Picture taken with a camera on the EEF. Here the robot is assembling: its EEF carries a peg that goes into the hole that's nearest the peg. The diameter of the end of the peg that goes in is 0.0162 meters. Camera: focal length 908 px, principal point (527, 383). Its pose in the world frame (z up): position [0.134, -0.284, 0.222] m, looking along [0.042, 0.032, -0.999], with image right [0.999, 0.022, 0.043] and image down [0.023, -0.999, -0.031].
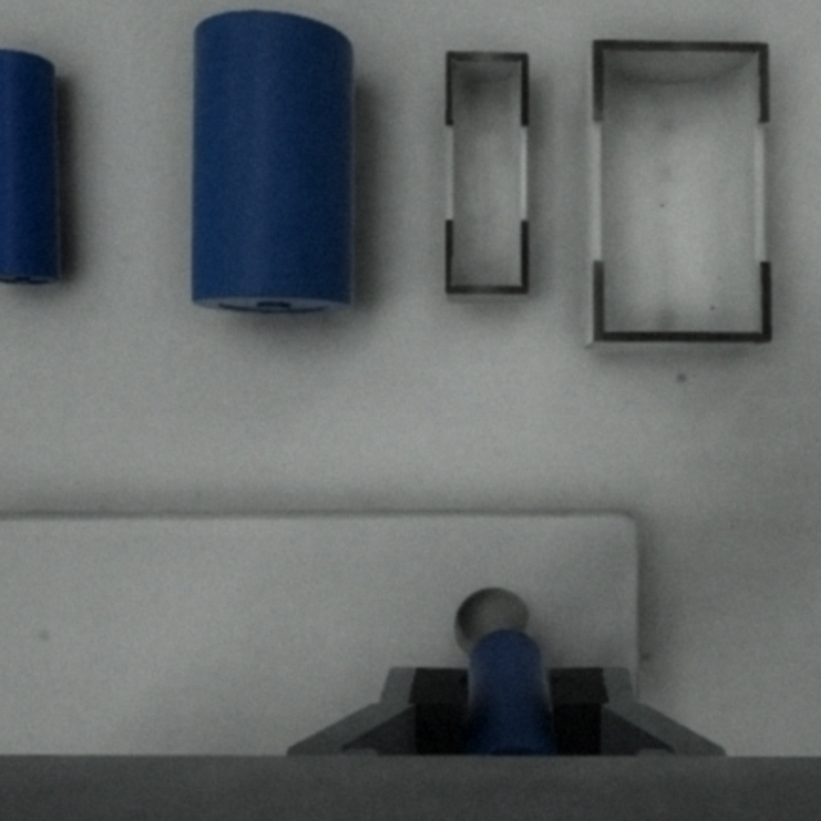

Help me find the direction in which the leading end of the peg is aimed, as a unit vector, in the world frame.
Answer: [0.00, 0.15, -0.99]

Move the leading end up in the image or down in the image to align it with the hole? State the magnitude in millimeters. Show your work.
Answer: Leading end at (506, 664), hole at (493, 626)
Gap along the axis ≈ 1.9 mm
Pushed straight in, it lands at (506, 661)
Its miss has a component of 35.1 px down in the image
Scale that way ≈ 4.61 px/mm
Offset = 35.1 / 4.61 = 7.6 mm
Final answer: 7.6 mm up

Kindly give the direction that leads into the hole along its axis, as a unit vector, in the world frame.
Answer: [0.00, 0.00, -1.00]

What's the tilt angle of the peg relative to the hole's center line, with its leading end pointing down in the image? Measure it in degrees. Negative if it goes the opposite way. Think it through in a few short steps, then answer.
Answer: Leading end at (506, 664)
30 mm back along its center line: (509, 733)
If it were straight, that would be at (509, 709)
The difference has a component of 25.2 px down in the image
At about 5.5 px/mm, that's 25.2 / 5.5 = 4.6 mm
Its tail end leans asin(4.6 / 30) = 9° that way, so its leading end points up in the image
Final answer: -9

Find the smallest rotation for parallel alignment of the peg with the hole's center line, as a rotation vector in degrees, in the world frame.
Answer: [-9, 0, 0]
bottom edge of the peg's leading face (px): (506, 699)
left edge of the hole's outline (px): (454, 627)
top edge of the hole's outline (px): (493, 587)
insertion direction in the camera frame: [-0.04, 0.03, 1.00]
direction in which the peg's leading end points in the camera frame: [-0.04, -0.12, 0.99]
